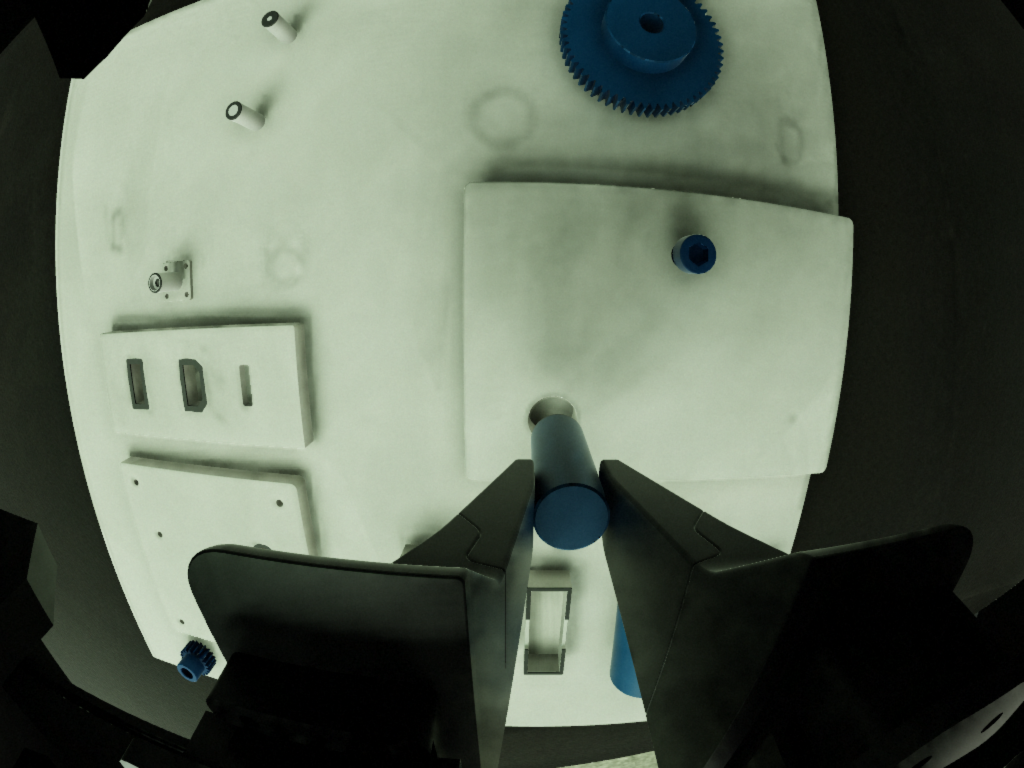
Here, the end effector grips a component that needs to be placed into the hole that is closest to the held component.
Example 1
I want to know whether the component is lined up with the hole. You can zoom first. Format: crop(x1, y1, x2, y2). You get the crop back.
crop(470, 340, 670, 540)
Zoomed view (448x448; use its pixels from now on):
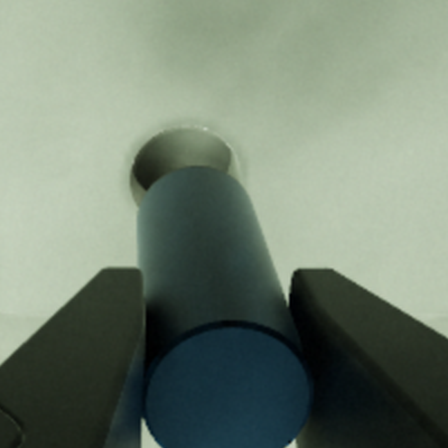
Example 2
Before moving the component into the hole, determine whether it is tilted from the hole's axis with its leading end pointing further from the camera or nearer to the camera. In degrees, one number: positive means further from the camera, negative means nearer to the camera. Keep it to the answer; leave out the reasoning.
0
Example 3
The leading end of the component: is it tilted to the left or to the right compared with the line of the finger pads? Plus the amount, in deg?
1° right
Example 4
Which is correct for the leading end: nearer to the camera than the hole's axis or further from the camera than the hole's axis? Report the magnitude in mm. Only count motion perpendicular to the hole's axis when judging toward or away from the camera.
1.8 mm nearer
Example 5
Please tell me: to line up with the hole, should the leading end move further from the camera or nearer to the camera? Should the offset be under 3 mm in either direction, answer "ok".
ok
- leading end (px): (195, 221)
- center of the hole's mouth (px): (185, 179)
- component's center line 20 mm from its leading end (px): (206, 278)
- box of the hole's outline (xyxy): [130, 126, 240, 231]
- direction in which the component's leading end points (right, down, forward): [0.03, -0.22, 0.97]
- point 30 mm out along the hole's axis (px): (199, 248)
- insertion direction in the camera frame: [0.02, -0.23, 0.97]
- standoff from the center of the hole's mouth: 24.7 mm
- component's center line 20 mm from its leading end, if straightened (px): (207, 279)
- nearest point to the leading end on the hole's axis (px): (196, 234)
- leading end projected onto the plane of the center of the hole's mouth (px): (184, 168)
